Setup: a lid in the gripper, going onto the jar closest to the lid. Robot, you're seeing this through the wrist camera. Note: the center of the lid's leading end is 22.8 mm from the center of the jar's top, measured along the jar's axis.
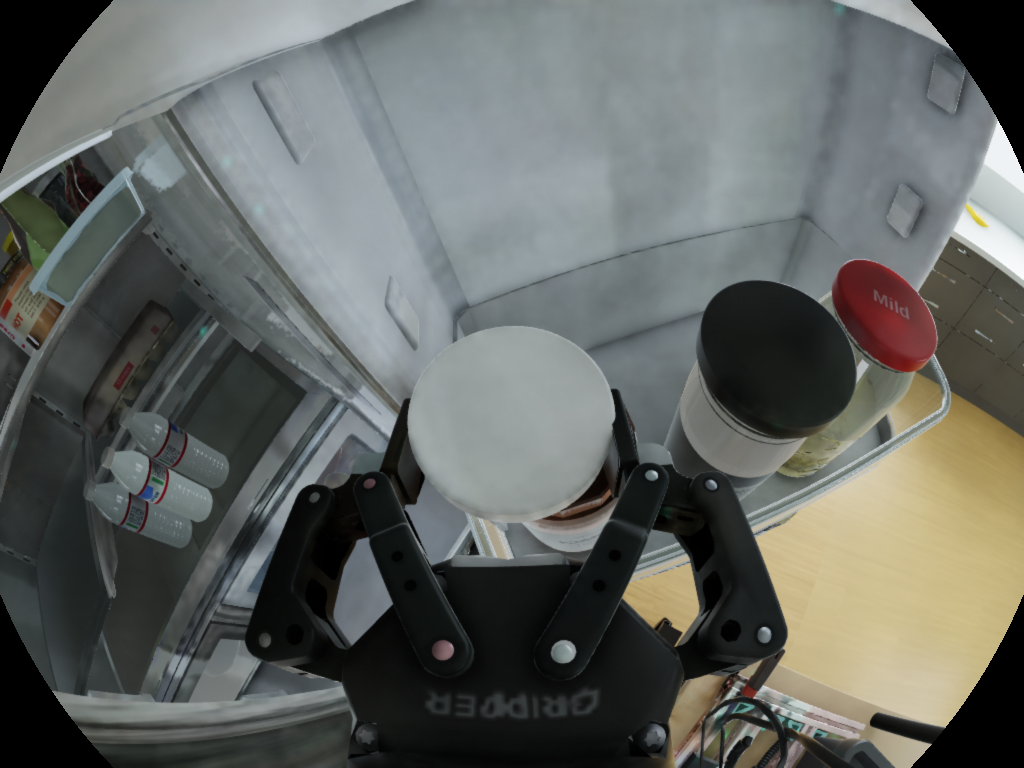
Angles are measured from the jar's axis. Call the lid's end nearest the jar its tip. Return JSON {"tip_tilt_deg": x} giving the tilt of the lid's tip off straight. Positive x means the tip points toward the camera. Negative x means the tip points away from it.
{"tip_tilt_deg": -5}
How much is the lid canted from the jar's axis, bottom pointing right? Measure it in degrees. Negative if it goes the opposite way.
-8
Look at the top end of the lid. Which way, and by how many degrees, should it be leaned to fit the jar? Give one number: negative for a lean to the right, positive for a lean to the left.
+8°
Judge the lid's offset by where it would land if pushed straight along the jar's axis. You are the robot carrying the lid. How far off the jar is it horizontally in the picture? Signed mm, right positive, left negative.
-16.1 mm
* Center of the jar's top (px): x=557, y=435
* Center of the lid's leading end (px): x=512, y=426
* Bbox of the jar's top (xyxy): [484, 371, 634, 509]
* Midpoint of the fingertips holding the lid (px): x=511, y=397
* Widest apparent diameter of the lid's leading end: 192 px
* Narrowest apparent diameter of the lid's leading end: 175 px
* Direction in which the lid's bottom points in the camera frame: [0.05, 0.50, 0.86]
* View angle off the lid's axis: 24°
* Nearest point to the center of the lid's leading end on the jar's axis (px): x=551, y=411
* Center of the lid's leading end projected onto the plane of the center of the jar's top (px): x=523, y=448
